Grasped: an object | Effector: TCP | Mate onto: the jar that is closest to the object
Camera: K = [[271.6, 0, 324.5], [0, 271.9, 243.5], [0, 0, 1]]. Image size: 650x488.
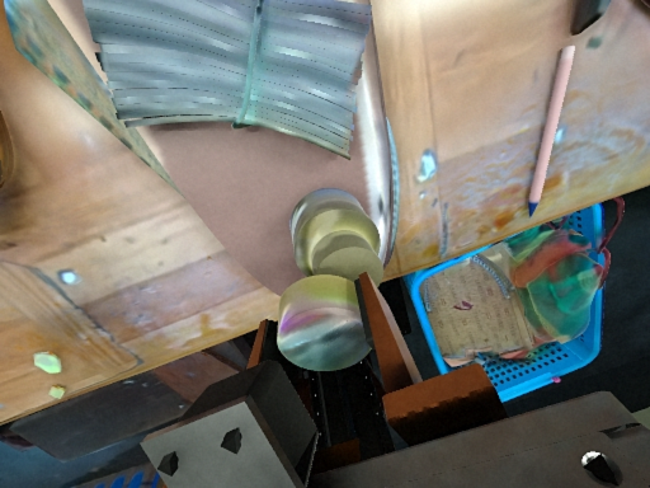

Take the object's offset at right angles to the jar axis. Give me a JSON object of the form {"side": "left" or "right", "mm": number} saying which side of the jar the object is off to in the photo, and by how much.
{"side": "left", "mm": 18.2}

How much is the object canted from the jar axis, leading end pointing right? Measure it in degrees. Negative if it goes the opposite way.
6

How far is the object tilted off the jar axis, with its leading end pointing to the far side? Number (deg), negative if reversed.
-6

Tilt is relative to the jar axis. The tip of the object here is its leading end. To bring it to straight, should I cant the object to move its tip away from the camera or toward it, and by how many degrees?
Tip away from the camera, 6°

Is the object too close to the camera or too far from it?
Too far

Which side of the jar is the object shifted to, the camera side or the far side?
The far side, 8.9 mm.
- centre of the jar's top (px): (349, 277)
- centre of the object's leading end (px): (323, 308)
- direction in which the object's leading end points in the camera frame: [-0.08, -0.56, 0.82]
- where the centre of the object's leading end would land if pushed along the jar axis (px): (321, 299)
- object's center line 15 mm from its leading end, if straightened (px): (328, 328)
